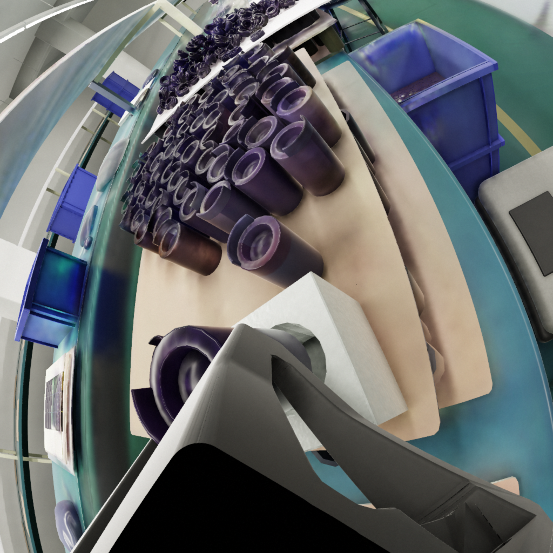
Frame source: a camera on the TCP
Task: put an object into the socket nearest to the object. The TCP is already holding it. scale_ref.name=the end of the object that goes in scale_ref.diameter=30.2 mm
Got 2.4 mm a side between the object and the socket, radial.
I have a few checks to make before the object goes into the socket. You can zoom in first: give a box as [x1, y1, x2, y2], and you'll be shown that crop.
[120, 250, 390, 520]
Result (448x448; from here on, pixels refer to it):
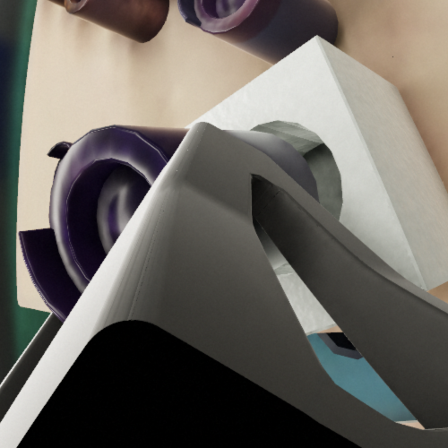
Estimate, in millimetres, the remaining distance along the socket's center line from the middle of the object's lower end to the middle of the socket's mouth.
3.8 mm
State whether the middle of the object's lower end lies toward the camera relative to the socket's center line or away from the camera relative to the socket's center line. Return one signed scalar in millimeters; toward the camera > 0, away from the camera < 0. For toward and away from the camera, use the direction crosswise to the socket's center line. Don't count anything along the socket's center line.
-1.7
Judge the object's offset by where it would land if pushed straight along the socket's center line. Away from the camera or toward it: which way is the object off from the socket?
away
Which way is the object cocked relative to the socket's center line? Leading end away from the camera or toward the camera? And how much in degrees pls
10° away
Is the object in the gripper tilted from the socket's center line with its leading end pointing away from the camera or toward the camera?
away
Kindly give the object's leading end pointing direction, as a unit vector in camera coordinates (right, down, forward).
[0.46, 0.17, 0.87]
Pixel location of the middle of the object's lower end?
[254, 200]
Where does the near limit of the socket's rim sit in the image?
[342, 203]
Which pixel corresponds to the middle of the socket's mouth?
[271, 198]
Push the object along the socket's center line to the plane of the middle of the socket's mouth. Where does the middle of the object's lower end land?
[264, 201]
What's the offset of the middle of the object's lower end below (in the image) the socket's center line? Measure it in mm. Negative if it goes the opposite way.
+0.9
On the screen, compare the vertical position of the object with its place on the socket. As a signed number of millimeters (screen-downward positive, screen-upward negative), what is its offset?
+0.9 mm
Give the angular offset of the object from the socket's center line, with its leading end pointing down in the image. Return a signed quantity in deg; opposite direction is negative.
-9
